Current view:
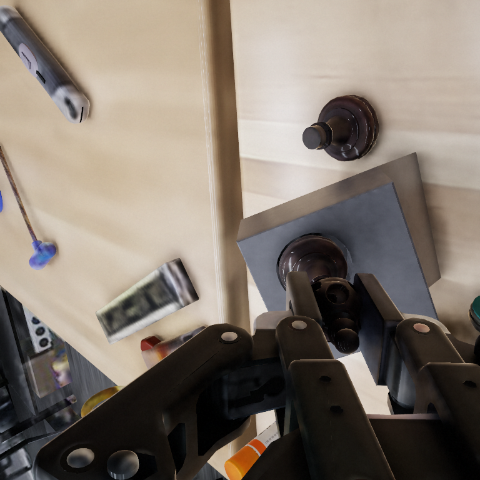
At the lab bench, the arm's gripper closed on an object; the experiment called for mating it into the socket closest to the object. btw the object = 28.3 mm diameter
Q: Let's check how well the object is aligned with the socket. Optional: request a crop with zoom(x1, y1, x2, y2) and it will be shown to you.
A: zoom(190, 190, 420, 420)
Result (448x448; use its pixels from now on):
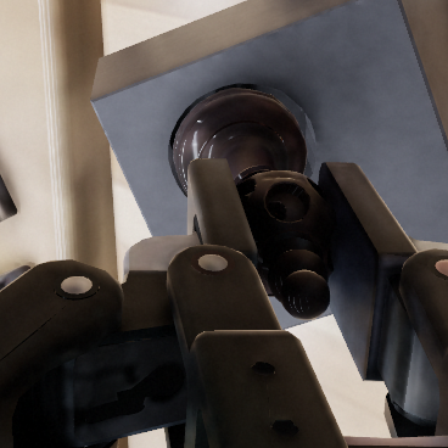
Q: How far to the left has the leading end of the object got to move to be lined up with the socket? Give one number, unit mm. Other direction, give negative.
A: -1.0
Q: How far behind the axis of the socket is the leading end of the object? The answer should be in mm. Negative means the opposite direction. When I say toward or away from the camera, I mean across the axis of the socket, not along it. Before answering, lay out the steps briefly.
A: Leading end at (236, 148), socket at (242, 152)
Gap along the axis ≈ 4.6 mm
Pushed straight in, it lands at (234, 140)
Its miss has a component of 13.7 px toward the viewer
Scale that way ≈ 4.09 px/mm
Offset = 13.7 / 4.09 = 3.3 mm
So: -3.3
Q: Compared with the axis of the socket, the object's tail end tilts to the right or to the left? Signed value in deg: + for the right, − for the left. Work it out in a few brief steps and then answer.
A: Leading end at (236, 148)
50 mm back along its center line: (288, 247)
If it were straight, that would be at (260, 263)
The difference has a component of 30.9 px to the right
At about 6.0 px/mm, that's 30.9 / 6.0 = 5.1 mm
Its tail end leans asin(5.1 / 50) = 6° that way, so its leading end points to the left
So: +6
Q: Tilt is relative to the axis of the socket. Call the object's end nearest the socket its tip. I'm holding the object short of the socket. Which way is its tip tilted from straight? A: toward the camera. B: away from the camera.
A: B
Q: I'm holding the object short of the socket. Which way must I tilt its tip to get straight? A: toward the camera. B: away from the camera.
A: A
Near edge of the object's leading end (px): (223, 87)
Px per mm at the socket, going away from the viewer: 4.1
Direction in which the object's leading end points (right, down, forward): [-0.03, -0.28, 0.96]
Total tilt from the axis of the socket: 6°
